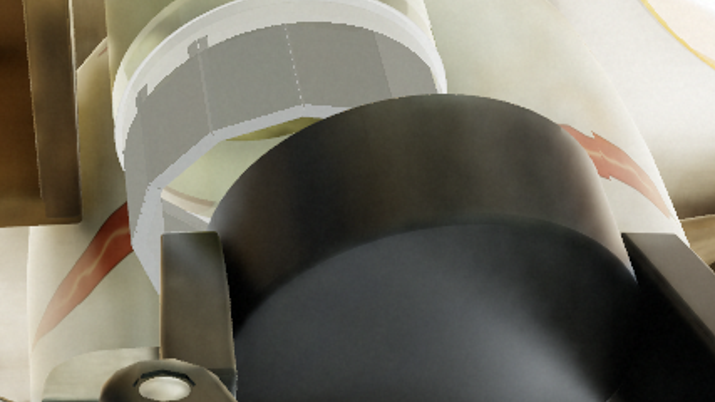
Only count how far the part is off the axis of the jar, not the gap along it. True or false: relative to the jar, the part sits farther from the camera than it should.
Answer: False
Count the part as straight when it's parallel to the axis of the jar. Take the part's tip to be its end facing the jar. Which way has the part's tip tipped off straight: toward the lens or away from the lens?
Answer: Away from the lens, by 3°.
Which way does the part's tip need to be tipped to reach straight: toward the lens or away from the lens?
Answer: Toward the lens, by 3°.
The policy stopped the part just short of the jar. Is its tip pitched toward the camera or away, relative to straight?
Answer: Its tip is pitched away from the camera.
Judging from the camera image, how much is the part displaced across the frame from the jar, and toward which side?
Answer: 11.3 mm toward the right
